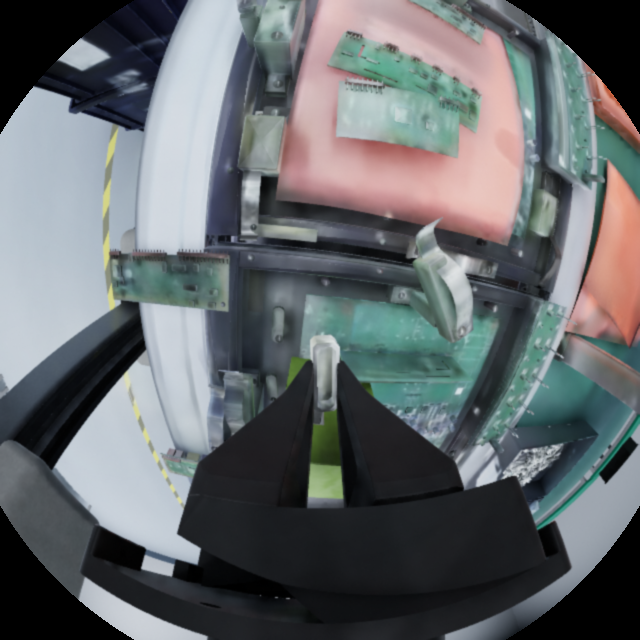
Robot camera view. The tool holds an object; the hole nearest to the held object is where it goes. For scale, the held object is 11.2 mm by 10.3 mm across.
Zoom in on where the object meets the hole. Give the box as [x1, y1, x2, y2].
[270, 310, 430, 470]
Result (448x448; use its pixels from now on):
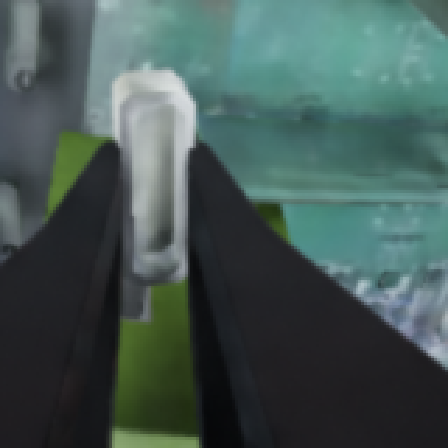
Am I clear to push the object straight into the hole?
Not yet. Swing the object's rear end 8° right and 4° closer to the camera, pivoting on its leading end. Roll it 9° clockwise, as seen from its rear end. Shift the object 5.6 mm left and 8.7 mm farther from the camera. Then slide it straight in.
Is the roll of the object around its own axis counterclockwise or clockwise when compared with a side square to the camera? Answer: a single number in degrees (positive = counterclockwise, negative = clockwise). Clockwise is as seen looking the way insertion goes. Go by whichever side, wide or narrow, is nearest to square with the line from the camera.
+10
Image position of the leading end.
(152, 267)
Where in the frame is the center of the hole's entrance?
(117, 296)
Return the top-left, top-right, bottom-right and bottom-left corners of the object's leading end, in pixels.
(119, 253), (176, 247), (187, 281), (127, 288)
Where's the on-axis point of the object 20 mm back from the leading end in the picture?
(152, 169)
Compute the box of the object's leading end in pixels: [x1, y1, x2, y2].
[119, 247, 187, 288]
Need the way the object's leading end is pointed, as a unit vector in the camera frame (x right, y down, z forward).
[0.01, 0.95, 0.32]
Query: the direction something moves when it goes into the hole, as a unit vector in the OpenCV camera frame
[-0.13, 0.91, 0.39]
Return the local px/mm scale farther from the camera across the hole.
3.4
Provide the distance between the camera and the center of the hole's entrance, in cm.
14.6 cm
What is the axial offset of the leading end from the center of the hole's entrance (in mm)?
17.3
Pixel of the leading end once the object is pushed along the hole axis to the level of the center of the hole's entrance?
(139, 332)
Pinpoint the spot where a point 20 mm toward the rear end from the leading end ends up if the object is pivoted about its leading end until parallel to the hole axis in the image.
(170, 175)
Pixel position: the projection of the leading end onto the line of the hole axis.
(127, 231)
